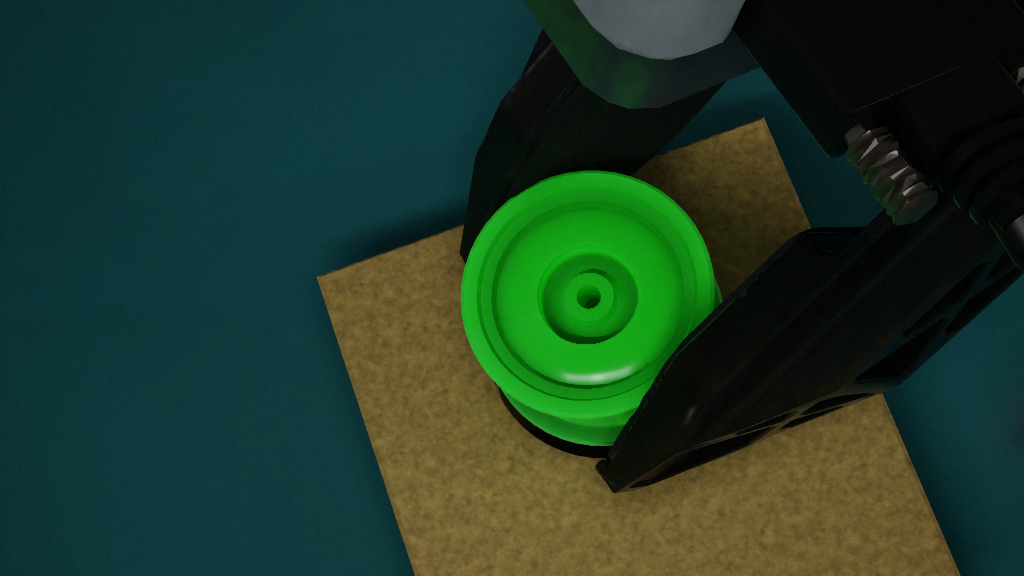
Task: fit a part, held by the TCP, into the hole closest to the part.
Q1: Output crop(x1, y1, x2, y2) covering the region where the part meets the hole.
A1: crop(470, 150, 890, 570)
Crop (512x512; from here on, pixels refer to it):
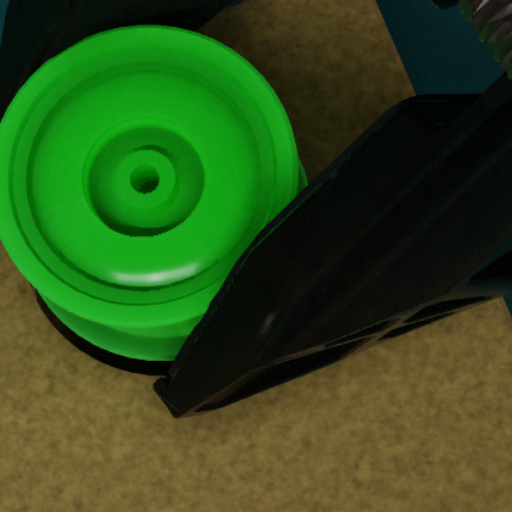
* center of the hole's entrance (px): (167, 235)
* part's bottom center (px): (164, 217)
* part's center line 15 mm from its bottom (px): (148, 185)
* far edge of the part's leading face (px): (134, 80)
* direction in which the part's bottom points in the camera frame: [0.16, 0.25, 0.95]
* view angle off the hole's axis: 21°
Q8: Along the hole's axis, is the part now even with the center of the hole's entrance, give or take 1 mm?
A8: no
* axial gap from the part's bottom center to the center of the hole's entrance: 7.5 mm
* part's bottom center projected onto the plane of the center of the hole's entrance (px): (169, 239)
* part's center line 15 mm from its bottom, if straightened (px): (154, 169)
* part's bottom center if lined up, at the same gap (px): (163, 213)
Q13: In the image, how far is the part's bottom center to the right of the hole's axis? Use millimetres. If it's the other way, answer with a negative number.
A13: 0.1
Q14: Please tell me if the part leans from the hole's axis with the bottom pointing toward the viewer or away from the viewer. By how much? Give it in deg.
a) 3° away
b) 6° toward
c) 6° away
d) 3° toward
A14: c
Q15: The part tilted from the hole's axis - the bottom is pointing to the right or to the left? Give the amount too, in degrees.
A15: right, 4°
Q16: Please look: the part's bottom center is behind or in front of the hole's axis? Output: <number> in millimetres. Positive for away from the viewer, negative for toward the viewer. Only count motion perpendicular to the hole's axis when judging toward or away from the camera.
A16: -0.5
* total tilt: 7°
